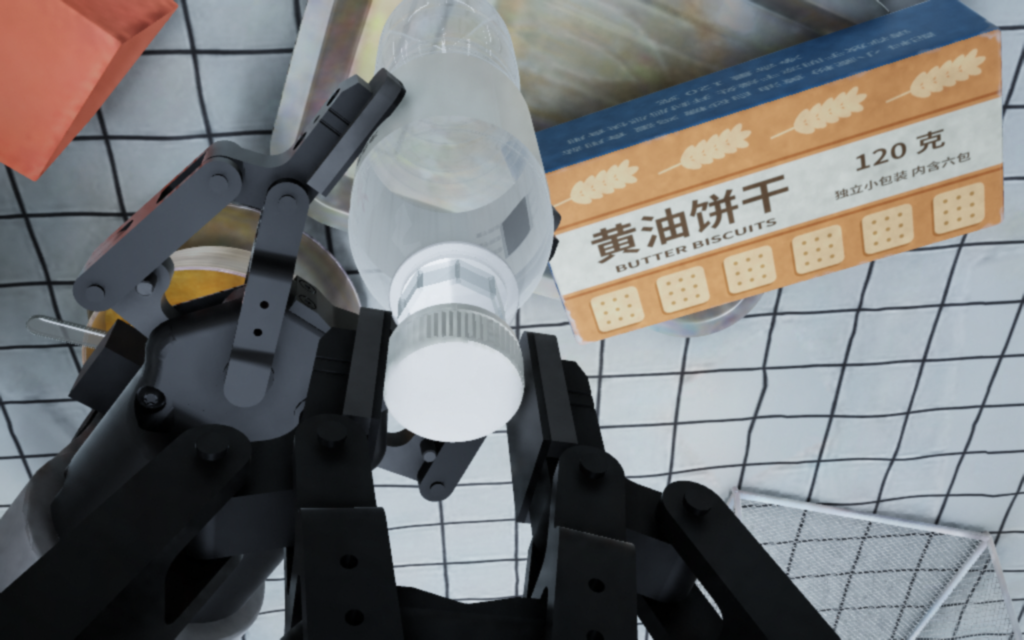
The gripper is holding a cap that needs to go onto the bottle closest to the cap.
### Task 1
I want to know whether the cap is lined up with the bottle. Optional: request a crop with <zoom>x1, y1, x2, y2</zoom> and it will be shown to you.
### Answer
<zoom>340, 240, 530, 430</zoom>
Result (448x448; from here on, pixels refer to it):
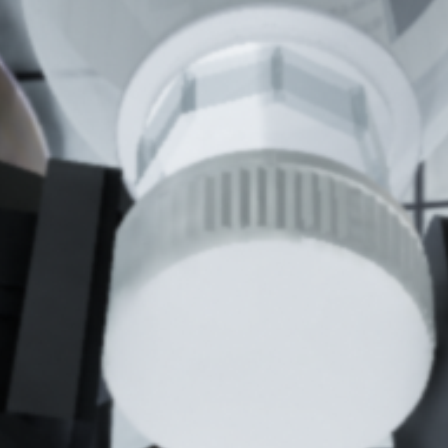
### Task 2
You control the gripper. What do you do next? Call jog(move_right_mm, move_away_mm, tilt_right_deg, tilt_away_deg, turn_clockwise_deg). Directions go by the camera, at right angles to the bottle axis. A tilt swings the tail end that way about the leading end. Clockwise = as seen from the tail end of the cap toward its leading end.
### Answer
jog(-0.1, -1.5, 1, -3, 0)
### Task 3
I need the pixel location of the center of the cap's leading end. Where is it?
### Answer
(267, 275)
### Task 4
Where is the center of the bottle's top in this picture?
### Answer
(263, 200)
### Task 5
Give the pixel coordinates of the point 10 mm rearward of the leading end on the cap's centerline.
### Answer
(268, 348)
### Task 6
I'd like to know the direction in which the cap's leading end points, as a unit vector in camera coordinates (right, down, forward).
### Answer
[-0.06, -0.60, 0.80]
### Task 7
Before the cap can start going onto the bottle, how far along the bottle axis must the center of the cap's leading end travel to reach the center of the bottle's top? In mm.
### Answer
9.9 mm
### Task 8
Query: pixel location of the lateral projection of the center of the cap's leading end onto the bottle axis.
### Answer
(265, 262)
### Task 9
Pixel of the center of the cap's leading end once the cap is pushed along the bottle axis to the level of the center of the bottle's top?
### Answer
(265, 213)
